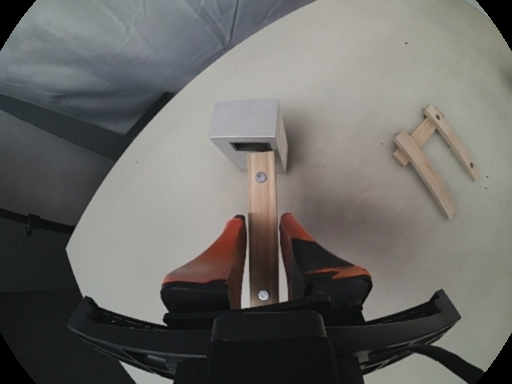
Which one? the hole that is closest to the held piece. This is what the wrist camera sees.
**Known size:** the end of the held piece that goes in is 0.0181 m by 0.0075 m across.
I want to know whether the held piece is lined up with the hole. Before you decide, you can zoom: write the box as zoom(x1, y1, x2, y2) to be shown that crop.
zoom(220, 120, 350, 250)
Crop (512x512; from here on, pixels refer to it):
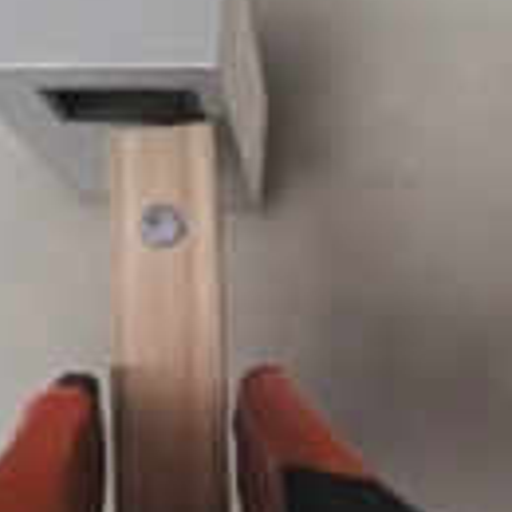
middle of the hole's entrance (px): [123, 106]
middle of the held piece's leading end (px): [163, 134]
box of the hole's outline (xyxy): [50, 91, 194, 122]
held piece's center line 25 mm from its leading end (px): [167, 273]
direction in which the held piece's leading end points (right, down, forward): [-0.02, -0.98, 0.21]
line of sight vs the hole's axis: 66.8°
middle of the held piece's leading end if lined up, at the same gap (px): [119, 137]
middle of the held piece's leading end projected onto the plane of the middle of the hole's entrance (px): [166, 102]
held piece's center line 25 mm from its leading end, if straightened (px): [146, 273]
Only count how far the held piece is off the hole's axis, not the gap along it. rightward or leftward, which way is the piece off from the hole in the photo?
rightward
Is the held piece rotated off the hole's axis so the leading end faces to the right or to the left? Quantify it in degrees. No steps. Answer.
7.9° left
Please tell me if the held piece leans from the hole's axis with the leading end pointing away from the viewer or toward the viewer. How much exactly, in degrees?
2.0° away
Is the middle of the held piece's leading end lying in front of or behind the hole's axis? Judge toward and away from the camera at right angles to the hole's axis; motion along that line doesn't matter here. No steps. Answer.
in front
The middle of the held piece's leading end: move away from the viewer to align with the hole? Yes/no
yes
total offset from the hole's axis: 8.8 mm
